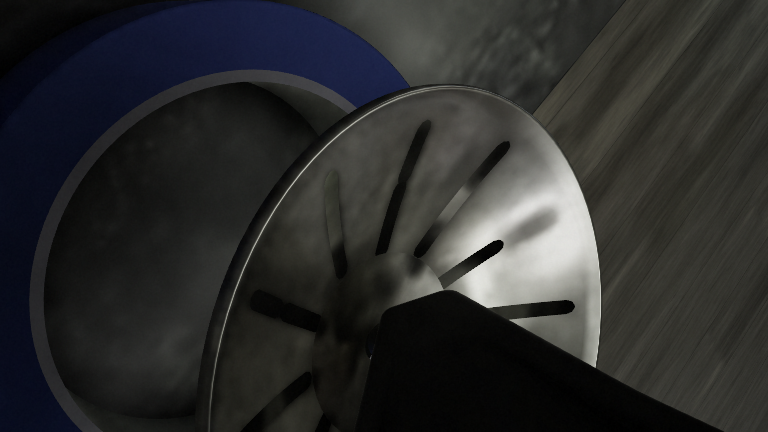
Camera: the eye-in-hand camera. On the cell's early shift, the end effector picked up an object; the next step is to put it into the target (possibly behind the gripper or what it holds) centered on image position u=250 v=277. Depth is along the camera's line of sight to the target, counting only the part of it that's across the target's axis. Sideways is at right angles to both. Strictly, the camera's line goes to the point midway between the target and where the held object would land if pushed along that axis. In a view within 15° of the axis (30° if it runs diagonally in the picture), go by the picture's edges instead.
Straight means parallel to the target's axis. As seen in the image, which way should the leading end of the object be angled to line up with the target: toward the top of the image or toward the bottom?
top

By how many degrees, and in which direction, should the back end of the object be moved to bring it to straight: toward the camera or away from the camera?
2°, toward the camera

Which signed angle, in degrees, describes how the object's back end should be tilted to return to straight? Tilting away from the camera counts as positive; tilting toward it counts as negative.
-2°

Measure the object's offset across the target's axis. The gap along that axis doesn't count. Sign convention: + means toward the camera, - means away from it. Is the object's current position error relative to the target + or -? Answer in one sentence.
The error is -.
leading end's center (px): (377, 341)
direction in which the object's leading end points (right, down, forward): [-0.68, -0.11, 0.72]
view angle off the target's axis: 33°
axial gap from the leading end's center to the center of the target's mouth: 36.6 mm
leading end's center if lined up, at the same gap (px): (358, 336)
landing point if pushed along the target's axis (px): (267, 281)
